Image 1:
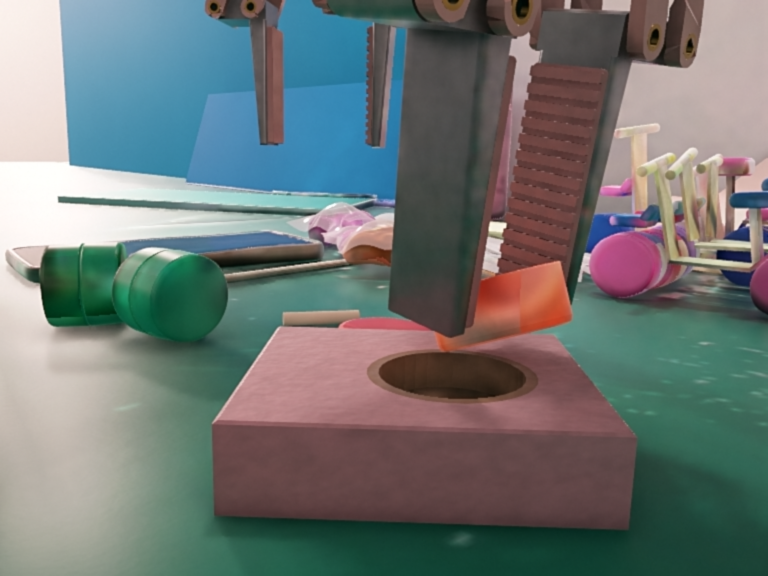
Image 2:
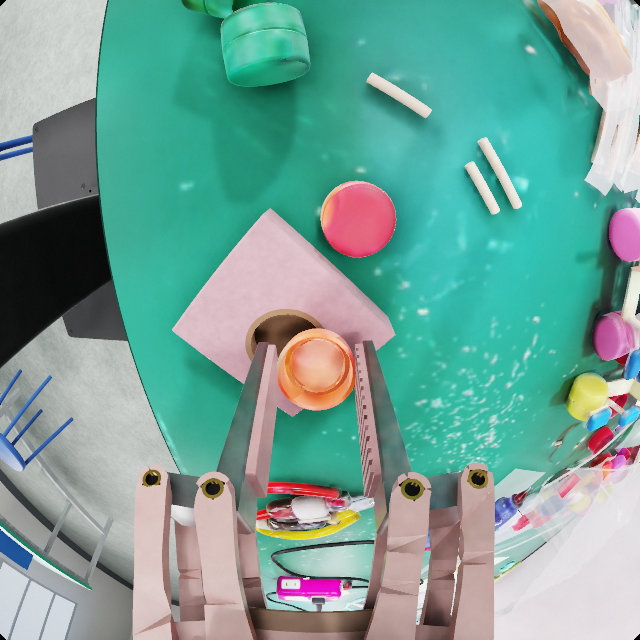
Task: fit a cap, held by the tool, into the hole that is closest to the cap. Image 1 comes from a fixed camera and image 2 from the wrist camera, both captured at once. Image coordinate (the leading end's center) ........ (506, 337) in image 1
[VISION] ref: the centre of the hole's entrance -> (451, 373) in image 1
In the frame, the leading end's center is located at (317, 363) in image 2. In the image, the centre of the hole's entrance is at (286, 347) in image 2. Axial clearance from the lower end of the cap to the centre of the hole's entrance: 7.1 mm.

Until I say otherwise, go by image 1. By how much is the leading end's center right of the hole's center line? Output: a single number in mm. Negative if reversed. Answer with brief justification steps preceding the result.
Leading end at (506, 337), hole at (451, 373)
Gap along the axis ≈ 7.1 mm
Pushed straight in, it lands at (504, 366)
Its miss has a component of 52.9 px right
Scale that way ≈ 4.3 px/mm
Offset = 52.9 / 4.3 = 12.3 mm
Answer: 12.3

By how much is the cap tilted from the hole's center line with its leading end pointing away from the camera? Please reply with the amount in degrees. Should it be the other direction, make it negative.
-15

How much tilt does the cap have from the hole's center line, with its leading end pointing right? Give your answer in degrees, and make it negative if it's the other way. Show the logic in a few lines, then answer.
Leading end at (506, 337)
10 mm back along its center line: (495, 296)
If it were straight, that would be at (508, 296)
The difference has a component of 12.4 px left
At about 4.29 px/mm, that's 12.4 / 4.29 = 2.9 mm
Its back end leans asin(2.9 / 10) = 17° that way, so its leading end points right
Answer: 17

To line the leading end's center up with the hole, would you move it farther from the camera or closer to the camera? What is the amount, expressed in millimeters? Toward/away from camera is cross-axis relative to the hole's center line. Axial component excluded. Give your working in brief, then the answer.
Image 1: leading end at (506, 337), hole at (451, 373)
Image 2: leading end at (317, 363), hole at (286, 347)
Let g be the gap along the axis, d the offset away from image 1's camera, and s the offset to the right in image 1
s ≈ 12.3 mm
In image 1 it looks 9.1 mm out along the axis: 0.95 g + 0.31 d - 0.01 s = 9.1
In image 2 it looks 5.2 mm out along the axis: 0.55 g - 0.65 d + 0.53 s = 5.2
Solving: g = 7.1 mm, d = 8.0 mm
Answer: closer, 8.0 mm
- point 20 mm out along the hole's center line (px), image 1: (454, 288)
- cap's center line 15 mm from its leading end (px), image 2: (317, 372)
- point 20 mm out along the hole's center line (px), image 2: (282, 373)
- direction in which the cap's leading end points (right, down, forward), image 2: [0.00, -0.10, 1.00]
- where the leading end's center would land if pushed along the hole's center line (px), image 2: (317, 355)

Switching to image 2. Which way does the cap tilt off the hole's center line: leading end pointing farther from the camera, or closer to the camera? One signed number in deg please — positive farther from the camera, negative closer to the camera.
22
